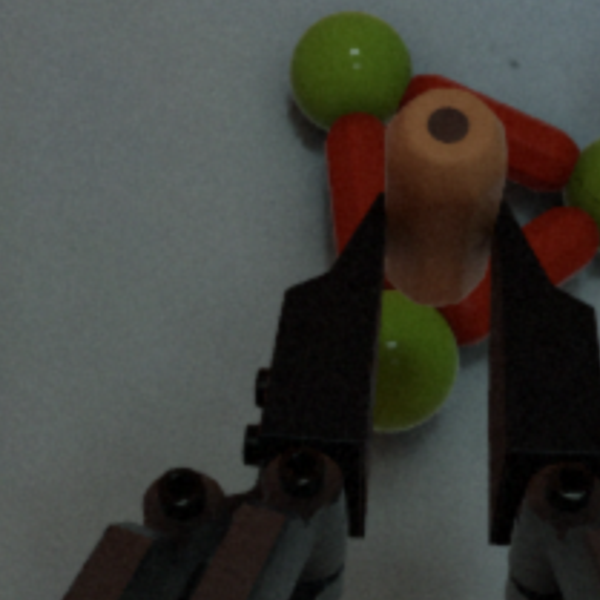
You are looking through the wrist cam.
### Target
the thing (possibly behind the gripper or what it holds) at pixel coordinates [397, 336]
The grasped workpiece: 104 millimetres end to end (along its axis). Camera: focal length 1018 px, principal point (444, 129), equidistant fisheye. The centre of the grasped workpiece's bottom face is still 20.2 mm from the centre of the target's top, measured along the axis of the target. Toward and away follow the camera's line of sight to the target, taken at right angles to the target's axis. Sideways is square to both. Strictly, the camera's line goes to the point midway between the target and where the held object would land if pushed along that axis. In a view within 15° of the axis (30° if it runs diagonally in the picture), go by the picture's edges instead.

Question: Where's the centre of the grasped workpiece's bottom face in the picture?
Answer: (428, 325)

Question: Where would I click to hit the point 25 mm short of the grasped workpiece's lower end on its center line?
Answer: (433, 276)

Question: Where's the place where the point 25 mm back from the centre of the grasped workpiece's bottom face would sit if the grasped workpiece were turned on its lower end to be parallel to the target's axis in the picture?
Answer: (452, 277)

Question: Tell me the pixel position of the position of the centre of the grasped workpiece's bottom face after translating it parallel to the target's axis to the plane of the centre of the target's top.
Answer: (412, 356)

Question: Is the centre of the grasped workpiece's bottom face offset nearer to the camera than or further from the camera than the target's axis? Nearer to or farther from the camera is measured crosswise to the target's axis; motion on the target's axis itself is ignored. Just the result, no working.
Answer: Nearer

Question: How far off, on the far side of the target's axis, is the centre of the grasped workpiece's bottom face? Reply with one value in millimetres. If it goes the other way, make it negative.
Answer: -3

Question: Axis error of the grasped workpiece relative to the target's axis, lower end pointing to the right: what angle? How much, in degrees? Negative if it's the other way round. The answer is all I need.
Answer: +8

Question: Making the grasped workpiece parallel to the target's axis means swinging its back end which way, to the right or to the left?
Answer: Right
